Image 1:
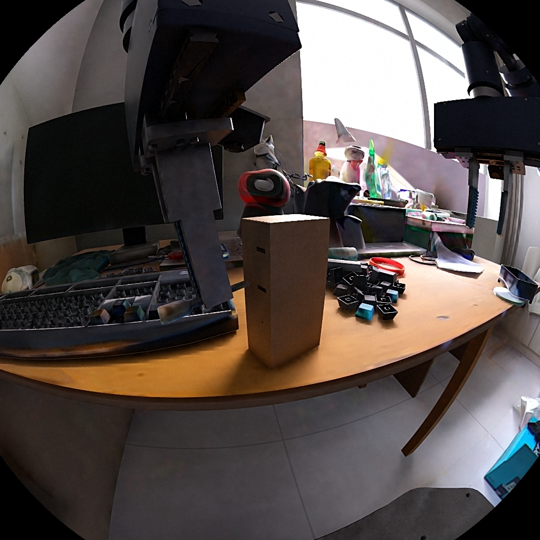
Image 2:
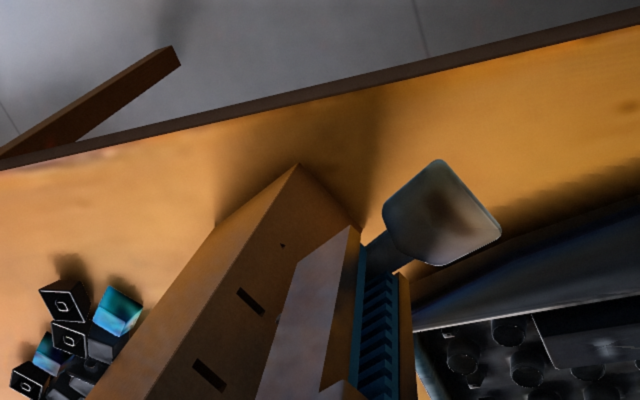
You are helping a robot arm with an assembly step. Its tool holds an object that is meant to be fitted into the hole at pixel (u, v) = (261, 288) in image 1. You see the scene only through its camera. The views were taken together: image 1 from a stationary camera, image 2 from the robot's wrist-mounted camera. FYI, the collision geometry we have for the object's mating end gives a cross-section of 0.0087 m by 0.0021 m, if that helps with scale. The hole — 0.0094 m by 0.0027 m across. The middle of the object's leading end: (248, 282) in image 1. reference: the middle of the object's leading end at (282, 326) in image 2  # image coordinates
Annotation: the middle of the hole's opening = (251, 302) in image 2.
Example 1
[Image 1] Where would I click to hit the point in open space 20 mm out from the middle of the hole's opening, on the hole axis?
(232, 296)
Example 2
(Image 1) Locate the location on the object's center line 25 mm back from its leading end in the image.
(213, 295)
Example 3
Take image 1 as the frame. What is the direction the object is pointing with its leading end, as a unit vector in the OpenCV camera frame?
[0.80, -0.29, 0.53]
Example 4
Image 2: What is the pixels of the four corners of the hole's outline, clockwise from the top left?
(240, 286), (265, 310), (261, 318), (236, 293)
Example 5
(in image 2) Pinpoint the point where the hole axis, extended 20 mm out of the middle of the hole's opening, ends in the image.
(303, 269)
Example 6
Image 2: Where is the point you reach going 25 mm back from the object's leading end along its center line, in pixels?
(353, 278)
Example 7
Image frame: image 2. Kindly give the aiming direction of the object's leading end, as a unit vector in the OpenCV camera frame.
[-0.69, 0.55, 0.47]
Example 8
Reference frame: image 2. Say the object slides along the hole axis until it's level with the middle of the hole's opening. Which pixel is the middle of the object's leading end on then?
(272, 331)
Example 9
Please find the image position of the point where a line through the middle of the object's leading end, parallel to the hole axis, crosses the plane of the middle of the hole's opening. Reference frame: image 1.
(254, 280)
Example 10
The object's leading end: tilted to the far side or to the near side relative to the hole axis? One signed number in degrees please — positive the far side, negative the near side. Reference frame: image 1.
-1
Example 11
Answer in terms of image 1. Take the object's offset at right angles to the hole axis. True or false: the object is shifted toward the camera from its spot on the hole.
False
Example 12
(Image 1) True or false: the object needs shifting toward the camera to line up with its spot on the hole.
True
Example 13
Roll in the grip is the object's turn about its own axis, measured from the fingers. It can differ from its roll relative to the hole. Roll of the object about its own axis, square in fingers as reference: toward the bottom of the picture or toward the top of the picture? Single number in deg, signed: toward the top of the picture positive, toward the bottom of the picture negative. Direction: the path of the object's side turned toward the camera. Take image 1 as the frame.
-1
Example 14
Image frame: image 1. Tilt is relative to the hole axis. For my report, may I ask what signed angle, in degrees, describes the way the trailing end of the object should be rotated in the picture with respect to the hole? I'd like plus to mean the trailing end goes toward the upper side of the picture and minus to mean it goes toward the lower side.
+6°
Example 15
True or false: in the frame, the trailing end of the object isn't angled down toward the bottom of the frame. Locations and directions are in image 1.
False
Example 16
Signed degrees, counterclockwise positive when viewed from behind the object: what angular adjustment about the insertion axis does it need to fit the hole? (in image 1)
-5
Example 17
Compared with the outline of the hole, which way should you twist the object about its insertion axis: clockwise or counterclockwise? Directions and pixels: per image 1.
Twist it clockwise.
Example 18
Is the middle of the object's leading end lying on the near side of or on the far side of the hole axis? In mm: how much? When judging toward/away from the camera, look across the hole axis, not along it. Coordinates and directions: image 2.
1 mm to the far side
